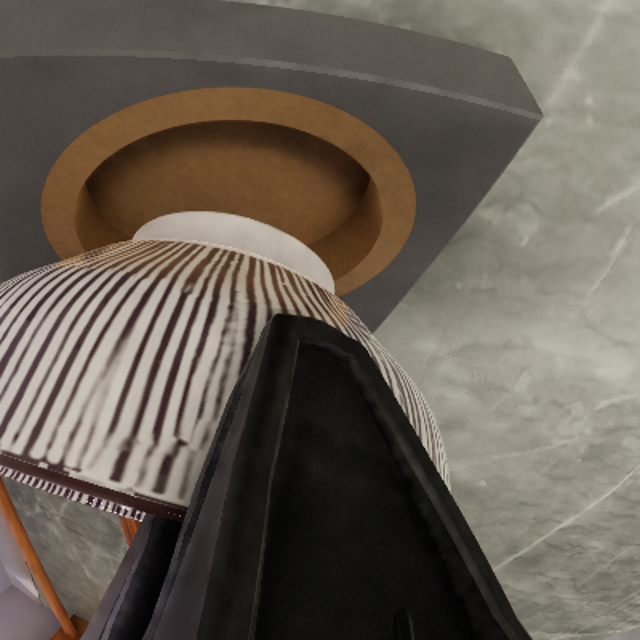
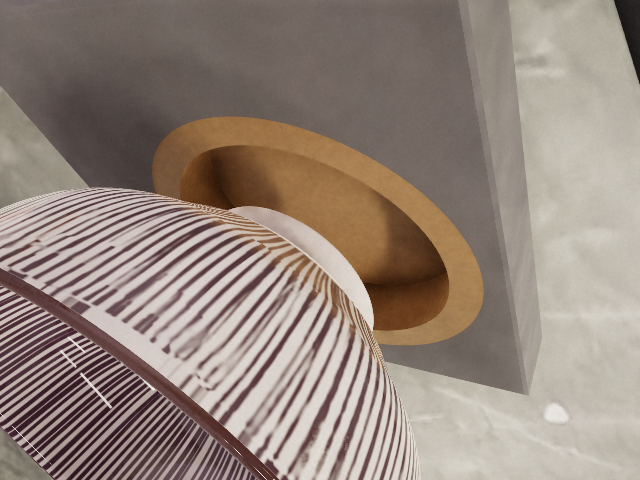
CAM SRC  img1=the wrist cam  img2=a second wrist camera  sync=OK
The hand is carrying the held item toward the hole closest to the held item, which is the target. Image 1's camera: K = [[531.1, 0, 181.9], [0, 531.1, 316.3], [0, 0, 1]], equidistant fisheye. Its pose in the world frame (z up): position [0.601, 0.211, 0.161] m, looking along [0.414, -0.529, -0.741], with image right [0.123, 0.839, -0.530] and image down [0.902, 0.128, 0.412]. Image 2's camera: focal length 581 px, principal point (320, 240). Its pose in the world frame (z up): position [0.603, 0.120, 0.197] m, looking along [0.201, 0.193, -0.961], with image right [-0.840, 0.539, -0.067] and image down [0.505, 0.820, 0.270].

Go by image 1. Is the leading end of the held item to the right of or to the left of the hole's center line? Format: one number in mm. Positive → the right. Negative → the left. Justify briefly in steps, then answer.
Leading end at (231, 273), hole at (229, 235)
Gap along the axis ≈ 10.4 mm
Pushed straight in, it lands at (230, 237)
Its miss has a component of 1.5 px to the right
Scale that way ≈ 4.05 px/mm
Offset = 1.5 / 4.05 = 0.4 mm
=> 0.4
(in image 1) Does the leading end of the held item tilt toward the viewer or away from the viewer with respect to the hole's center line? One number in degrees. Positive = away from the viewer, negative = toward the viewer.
-1
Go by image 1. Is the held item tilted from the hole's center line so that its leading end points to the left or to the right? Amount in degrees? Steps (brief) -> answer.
Leading end at (231, 273)
50 mm back along its center line: (174, 480)
If it were straight, that would be at (232, 487)
The difference has a component of 59.1 px to the left
At about 4.91 px/mm, that's 59.1 / 4.91 = 12.0 mm
Its rear end leans asin(12.0 / 50) = 14° that way, so its leading end points to the right
=> 14 deg right
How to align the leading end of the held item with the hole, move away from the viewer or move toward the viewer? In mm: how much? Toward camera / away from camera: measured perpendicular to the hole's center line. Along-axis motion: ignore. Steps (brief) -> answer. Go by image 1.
Image 1: leading end at (231, 273), hole at (229, 235)
Image 2: leading end at (288, 284), hole at (307, 251)
Let g be the gap along the axis, d the offset away from image 1's camera, and s the offset to the right in image 1
s ≈ 0.4 mm
In image 1 it looks 9.1 mm out along the axis: 0.81 g + 0.58 d = 9.1
In image 2 it looks -0.5 mm across the axis (right is positive): -0.72 d + 0.69 s = -0.5
Solving: g = 10.5 mm, d = 1.1 mm
=> 1.1 mm toward
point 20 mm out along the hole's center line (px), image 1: (230, 307)
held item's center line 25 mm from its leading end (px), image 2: (230, 354)
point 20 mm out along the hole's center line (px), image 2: (275, 315)
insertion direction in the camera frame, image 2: [0.39, -0.77, 0.50]
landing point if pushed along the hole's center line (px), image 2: (305, 252)
